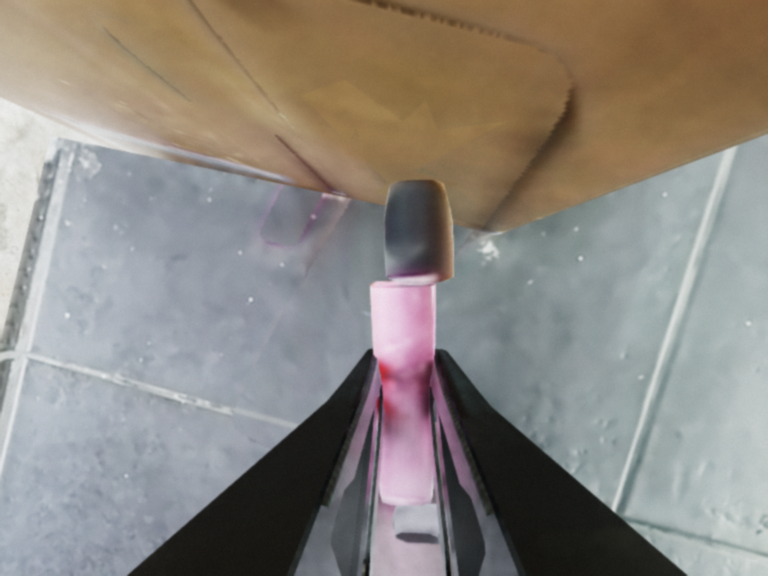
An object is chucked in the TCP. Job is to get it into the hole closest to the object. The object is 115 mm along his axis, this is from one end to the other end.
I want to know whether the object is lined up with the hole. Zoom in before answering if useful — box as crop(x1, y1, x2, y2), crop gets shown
crop(260, 246, 590, 576)
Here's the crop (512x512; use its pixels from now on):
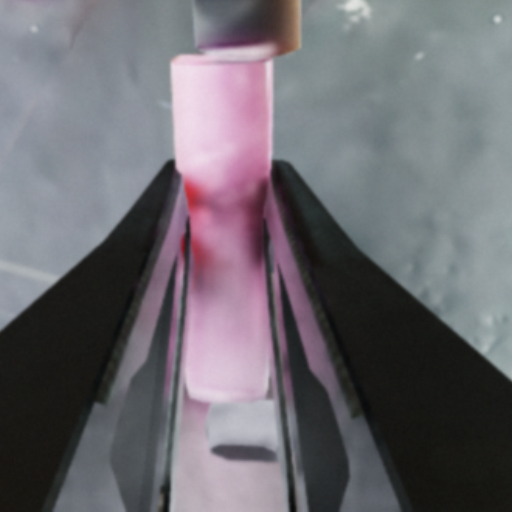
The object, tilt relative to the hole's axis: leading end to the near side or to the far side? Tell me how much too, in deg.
13° to the near side
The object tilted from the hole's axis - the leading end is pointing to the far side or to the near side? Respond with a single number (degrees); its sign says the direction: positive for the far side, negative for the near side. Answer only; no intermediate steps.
-13
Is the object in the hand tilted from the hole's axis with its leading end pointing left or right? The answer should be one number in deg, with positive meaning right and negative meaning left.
6
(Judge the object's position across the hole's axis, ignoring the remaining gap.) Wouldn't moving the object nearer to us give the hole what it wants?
Yes
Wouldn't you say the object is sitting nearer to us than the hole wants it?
No
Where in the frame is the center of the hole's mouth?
(249, 428)
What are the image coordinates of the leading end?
(227, 382)
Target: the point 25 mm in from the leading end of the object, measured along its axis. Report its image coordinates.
(225, 303)
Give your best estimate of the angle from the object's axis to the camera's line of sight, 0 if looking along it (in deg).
38
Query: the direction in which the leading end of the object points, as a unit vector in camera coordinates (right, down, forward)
[0.04, 0.96, 0.29]
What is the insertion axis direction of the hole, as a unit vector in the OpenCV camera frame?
[-0.01, 0.86, 0.51]
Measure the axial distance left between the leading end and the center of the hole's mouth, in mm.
5.4
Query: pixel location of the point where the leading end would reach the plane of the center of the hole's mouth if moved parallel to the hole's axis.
(225, 393)
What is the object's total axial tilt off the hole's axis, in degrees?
14
